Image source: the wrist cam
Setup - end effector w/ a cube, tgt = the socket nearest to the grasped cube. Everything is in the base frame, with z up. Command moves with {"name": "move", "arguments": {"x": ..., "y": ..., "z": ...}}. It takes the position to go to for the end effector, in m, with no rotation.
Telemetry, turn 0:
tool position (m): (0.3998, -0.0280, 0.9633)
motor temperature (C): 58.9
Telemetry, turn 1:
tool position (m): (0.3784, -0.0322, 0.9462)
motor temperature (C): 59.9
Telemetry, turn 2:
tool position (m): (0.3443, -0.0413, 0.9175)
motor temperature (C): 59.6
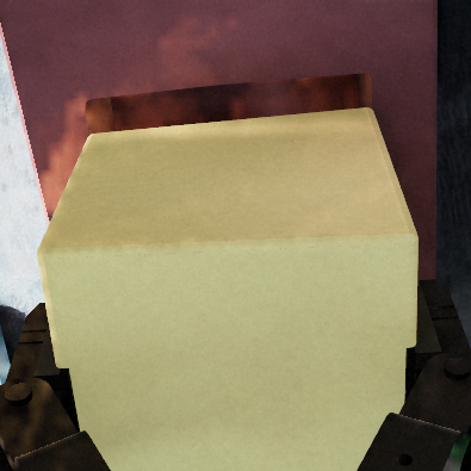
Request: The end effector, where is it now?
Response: (0.3443, -0.0413, 0.9175)
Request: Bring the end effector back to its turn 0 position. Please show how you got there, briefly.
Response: Now at (0.3443, -0.0413, 0.9175)
Move by (0.0555, 0.0133, 0.0458)
x: 0.3443 + 0.0555 = 0.3998
y: -0.0413 + 0.0133 = -0.0280
z: 0.9175 + 0.0458 = 0.9633
So: {"name": "move", "arguments": {"x": 0.3998, "y": -0.0280, "z": 0.9633}}
